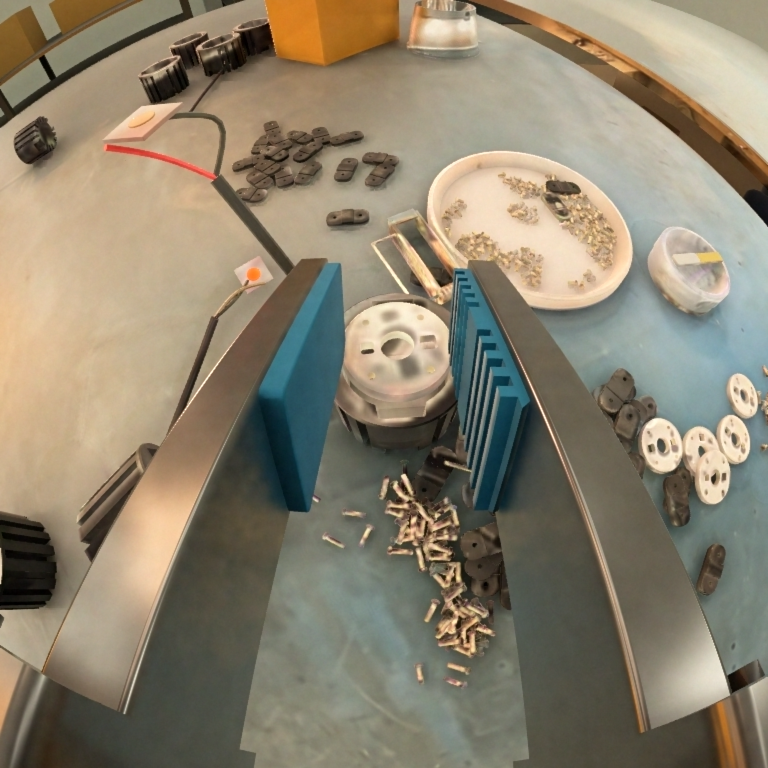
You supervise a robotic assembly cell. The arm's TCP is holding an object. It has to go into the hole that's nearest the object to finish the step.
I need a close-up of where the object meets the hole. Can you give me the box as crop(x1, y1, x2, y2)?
crop(220, 250, 580, 610)
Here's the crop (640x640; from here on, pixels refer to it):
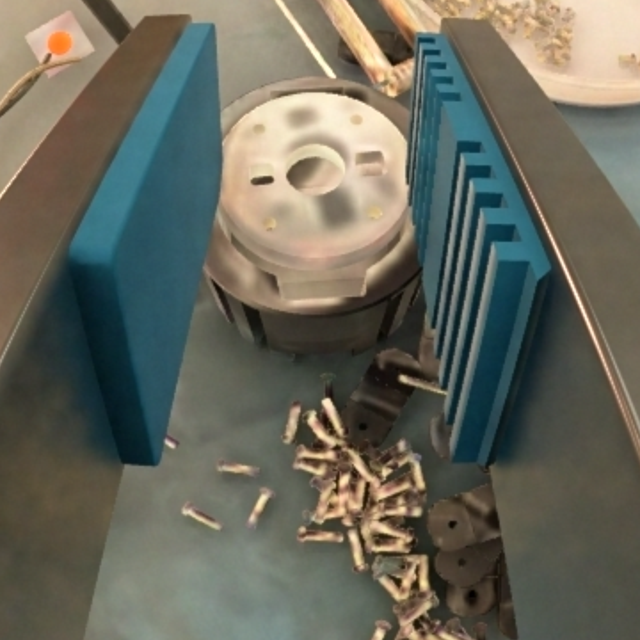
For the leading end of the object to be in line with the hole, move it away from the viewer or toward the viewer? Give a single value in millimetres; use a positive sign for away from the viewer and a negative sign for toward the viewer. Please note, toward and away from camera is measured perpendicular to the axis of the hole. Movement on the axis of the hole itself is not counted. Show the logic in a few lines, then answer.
Lower end at [314, 181], hole at [314, 185]
Gap along the axis ≈ 35.5 mm
Pushed straight in, it lands at [315, 273]
Its miss has a component of 87.6 px toward the viewer
Scale that way ≈ 5.09 px/mm
Offset = 87.6 / 5.09 = 17.2 mm
Final answer: +17.2
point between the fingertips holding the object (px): [315, 103]
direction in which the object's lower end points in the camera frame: [0.03, 0.47, 0.88]
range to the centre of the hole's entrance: 13.1 cm
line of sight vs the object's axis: 32°
